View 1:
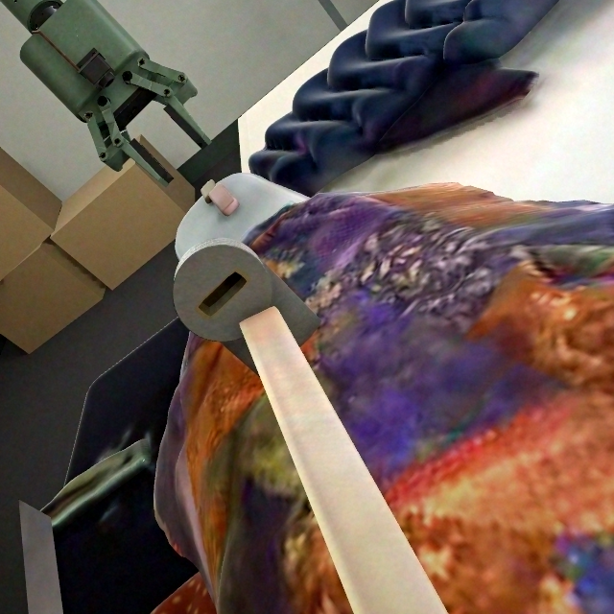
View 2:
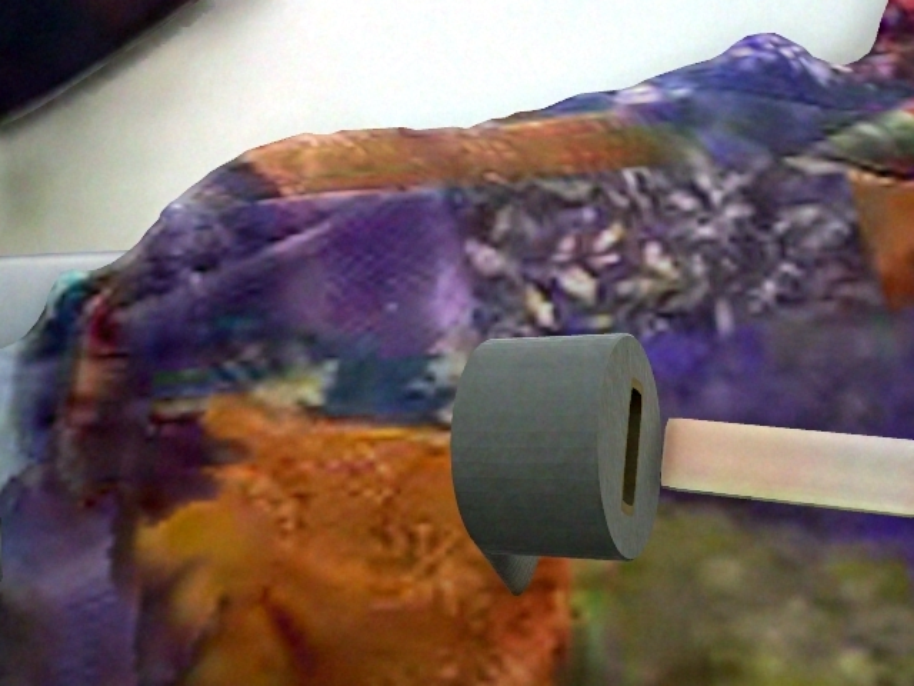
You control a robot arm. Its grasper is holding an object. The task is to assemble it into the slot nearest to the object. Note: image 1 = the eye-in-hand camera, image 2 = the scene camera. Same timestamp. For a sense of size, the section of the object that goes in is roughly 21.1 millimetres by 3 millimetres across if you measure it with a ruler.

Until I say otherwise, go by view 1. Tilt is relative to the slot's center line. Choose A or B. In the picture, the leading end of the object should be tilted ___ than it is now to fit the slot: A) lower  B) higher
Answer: A

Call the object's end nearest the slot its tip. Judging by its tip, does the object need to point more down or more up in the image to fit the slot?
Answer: down

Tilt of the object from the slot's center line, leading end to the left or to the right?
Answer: Left

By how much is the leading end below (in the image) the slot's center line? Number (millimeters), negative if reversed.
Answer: 11.3

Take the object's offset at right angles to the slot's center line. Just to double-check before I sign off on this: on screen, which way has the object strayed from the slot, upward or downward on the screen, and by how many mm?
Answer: Downward, 11.3 mm

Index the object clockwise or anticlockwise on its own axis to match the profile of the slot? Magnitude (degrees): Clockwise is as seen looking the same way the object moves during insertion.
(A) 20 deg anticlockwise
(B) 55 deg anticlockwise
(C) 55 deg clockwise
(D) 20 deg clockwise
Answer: A

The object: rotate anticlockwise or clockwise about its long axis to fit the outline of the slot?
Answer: Anticlockwise
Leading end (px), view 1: [258, 315]
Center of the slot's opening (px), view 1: [222, 294]
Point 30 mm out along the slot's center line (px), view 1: [225, 306]
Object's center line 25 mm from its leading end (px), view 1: [267, 334]
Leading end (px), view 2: [661, 451]
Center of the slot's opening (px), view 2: [632, 446]
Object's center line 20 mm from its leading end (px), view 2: [747, 460]
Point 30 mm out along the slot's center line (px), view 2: [771, 446]
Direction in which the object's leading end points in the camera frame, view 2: [-0.95, -0.07, 0.30]
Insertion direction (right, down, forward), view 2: [-0.90, 0.04, 0.44]
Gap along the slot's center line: 1.0 mm
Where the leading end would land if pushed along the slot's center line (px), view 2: [657, 451]
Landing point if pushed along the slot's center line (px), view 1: [257, 314]

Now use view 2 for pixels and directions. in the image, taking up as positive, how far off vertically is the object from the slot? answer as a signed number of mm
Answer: -1.3 mm

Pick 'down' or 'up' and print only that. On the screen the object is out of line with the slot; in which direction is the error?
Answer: down
